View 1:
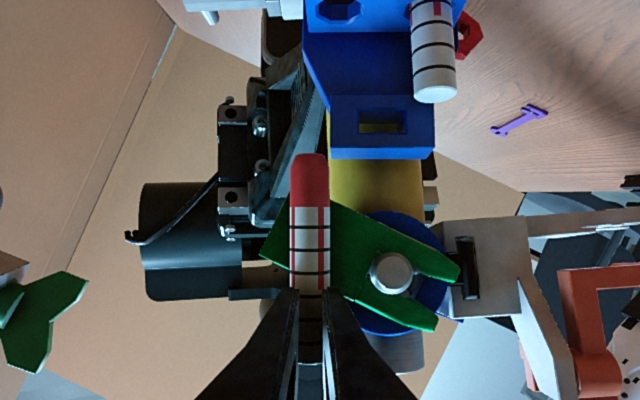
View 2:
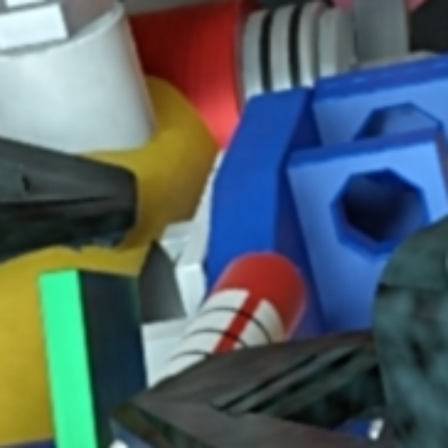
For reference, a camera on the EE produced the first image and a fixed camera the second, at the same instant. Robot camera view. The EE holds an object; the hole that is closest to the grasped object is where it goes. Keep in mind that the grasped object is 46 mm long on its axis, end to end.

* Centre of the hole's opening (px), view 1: [339, 10]
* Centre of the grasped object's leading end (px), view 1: [309, 154]
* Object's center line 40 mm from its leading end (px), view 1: [310, 331]
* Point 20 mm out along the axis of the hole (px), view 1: [340, 95]
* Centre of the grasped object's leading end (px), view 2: [270, 281]
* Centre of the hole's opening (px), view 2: [380, 215]
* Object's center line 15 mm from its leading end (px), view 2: [231, 344]
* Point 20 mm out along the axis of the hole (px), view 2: [358, 288]
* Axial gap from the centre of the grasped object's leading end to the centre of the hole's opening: 32 mm
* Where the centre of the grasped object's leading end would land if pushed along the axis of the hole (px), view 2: [312, 166]
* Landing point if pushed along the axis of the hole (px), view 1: [309, 26]

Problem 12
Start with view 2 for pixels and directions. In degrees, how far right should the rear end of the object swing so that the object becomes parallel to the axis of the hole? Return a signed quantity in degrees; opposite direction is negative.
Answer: 6

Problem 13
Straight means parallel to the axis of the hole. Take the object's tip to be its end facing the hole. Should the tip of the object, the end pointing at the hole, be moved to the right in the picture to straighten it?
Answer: No

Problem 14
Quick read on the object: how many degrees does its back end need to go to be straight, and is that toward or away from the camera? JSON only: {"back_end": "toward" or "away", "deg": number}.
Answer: {"back_end": "toward", "deg": 3}

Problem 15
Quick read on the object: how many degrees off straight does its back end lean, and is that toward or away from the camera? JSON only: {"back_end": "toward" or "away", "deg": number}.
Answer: {"back_end": "away", "deg": 3}

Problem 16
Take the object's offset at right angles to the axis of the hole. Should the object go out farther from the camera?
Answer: Yes

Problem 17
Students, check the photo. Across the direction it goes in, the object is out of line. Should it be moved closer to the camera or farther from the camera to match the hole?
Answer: Farther

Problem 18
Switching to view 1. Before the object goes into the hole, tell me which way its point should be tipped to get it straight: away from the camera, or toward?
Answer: Away
